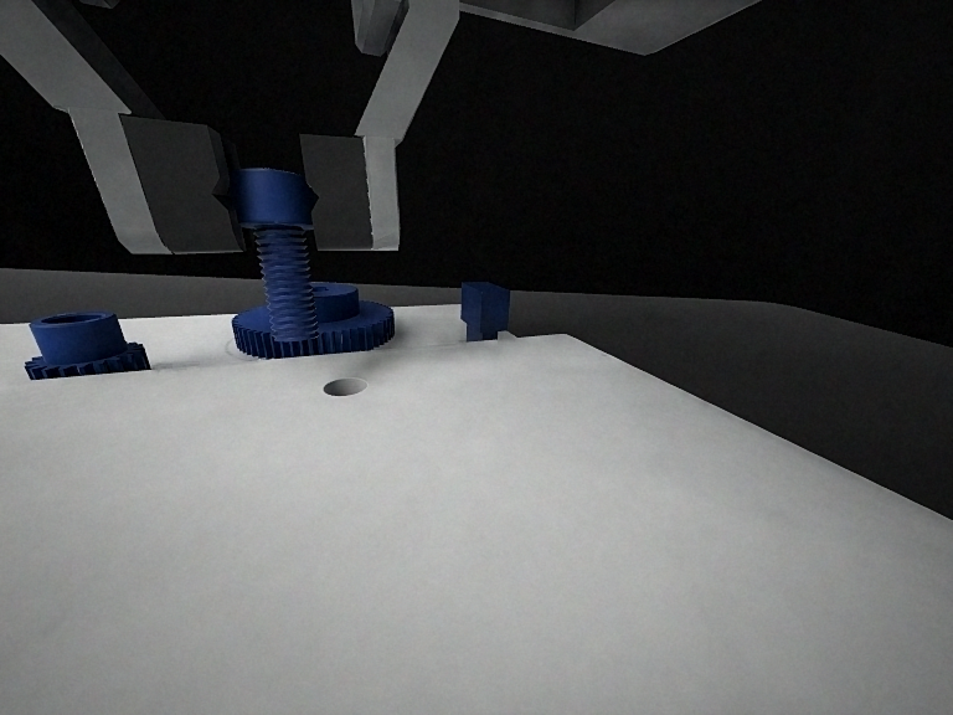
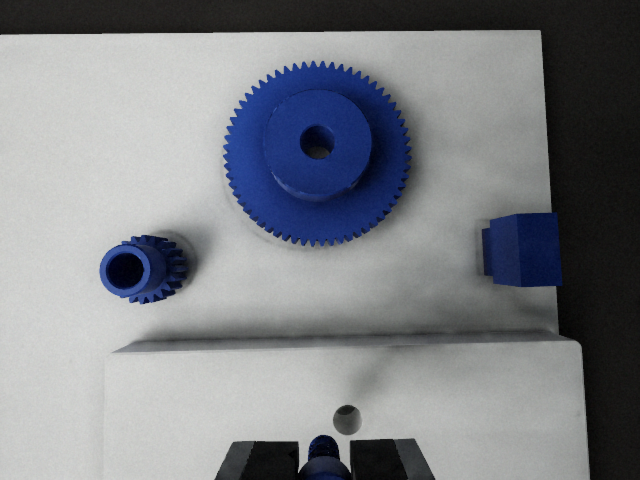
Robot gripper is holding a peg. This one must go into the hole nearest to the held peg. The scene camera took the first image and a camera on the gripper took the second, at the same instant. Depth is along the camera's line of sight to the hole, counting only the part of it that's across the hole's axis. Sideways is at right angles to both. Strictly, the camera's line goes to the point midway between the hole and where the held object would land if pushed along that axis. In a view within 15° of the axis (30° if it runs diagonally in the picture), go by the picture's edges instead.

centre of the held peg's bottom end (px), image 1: [296, 337]
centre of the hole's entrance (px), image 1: [345, 386]
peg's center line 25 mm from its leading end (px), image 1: [275, 199]
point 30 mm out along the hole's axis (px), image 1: [330, 245]
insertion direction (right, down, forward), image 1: [-0.04, 0.93, 0.36]
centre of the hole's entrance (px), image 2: [347, 420]
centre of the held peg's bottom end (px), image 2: [323, 450]
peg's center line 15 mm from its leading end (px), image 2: [324, 475]
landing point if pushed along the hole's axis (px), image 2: [322, 428]
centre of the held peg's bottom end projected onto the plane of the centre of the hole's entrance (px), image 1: [305, 395]

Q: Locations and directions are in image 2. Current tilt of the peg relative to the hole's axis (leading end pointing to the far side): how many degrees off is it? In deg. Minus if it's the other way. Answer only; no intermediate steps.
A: 7

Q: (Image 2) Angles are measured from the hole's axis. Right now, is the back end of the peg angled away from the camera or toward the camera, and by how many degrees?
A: Toward the camera, 7 degrees

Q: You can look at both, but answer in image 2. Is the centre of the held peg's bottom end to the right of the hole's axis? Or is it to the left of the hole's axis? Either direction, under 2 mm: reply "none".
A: left

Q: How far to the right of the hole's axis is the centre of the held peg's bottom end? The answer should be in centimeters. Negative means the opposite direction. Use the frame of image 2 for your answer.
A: -0.82

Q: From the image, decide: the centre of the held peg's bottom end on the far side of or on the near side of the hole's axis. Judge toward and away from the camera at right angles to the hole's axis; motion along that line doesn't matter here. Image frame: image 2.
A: far side

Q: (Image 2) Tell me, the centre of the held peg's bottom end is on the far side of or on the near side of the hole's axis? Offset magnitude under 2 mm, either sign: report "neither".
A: neither

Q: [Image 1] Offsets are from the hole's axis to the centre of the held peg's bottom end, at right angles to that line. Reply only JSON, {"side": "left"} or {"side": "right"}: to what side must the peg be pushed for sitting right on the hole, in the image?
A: {"side": "right"}

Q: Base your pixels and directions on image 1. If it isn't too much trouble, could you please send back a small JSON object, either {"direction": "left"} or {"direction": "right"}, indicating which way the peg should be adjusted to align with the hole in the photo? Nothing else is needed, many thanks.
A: {"direction": "right"}

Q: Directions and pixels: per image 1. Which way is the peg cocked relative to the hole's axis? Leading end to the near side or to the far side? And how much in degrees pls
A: near side, 7°

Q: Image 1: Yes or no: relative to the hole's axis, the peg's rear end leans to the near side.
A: no
